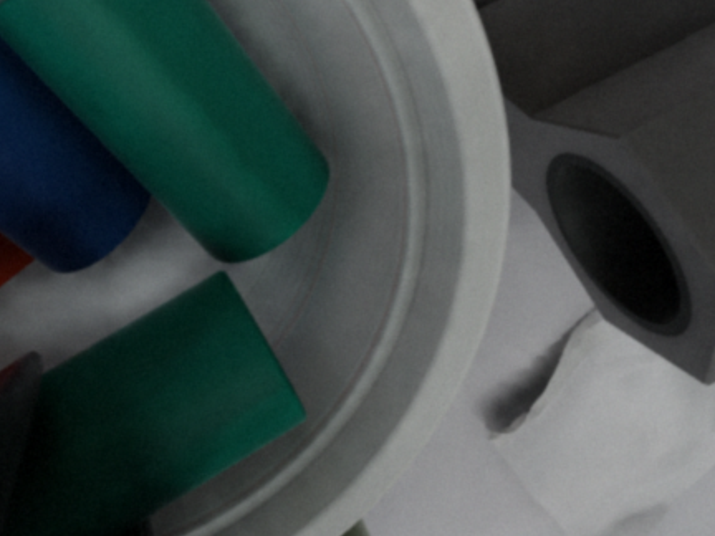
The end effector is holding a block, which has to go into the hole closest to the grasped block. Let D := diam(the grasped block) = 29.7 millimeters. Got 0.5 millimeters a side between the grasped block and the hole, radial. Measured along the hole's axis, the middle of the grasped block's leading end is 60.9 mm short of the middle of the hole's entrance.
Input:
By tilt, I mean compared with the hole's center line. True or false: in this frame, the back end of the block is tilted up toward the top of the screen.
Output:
False
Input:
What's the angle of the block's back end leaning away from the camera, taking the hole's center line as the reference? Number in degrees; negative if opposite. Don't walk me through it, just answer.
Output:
-5
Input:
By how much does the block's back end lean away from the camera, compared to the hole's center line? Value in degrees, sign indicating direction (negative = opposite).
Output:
-5
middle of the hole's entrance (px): (610, 243)
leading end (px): (265, 341)
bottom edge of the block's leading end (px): (309, 417)
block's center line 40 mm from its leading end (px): (63, 461)
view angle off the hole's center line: 67 degrees
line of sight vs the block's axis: 89 degrees
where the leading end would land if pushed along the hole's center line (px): (575, 184)
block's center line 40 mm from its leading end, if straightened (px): (62, 443)
